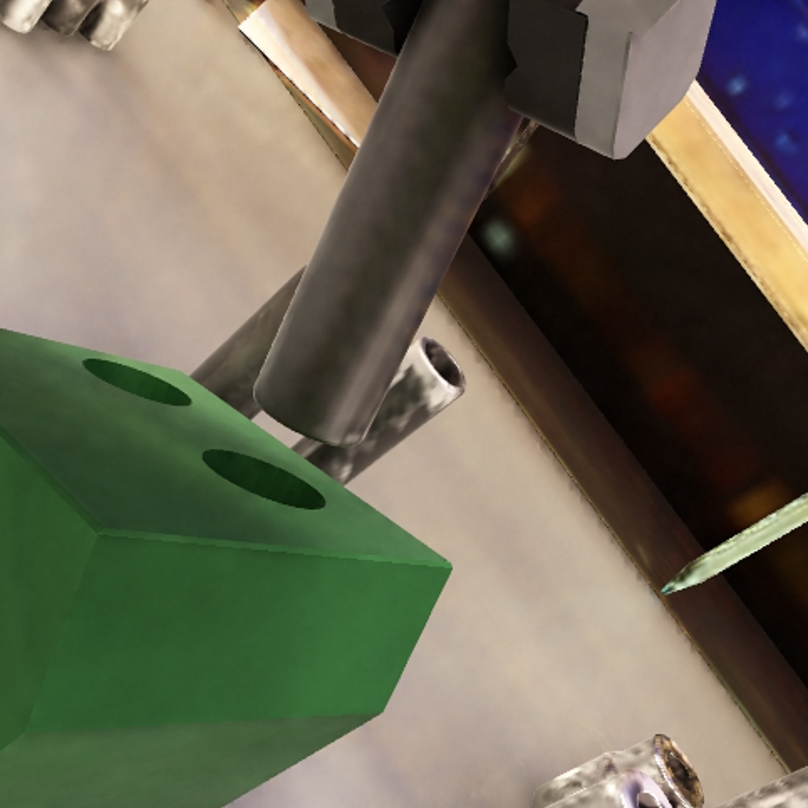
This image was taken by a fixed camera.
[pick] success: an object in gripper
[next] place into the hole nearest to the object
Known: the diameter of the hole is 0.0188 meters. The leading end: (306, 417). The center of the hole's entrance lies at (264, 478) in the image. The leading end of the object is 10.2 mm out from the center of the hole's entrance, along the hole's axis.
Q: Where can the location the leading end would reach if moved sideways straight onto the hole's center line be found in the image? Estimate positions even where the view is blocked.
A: (291, 412)
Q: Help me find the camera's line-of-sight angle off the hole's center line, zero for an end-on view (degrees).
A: 75
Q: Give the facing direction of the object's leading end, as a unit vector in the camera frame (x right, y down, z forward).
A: [-0.40, 0.82, 0.41]
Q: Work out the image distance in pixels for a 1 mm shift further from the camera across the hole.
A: 1.8
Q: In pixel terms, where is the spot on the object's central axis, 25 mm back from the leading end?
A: (384, 250)
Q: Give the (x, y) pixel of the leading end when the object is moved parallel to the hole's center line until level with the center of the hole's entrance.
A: (279, 483)
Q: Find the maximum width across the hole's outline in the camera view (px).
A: 134
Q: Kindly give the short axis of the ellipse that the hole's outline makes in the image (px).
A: 34
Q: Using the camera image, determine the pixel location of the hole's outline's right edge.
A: (326, 504)
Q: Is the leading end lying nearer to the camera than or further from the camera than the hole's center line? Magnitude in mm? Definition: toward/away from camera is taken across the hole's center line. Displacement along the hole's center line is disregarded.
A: 1 mm further
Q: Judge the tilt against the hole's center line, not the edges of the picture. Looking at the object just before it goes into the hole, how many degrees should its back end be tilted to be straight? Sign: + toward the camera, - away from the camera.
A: -8°
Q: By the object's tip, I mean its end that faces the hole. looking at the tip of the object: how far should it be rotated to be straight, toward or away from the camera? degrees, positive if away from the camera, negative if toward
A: -8°
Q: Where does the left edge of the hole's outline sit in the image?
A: (202, 452)
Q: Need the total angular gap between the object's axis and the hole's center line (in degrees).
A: 8
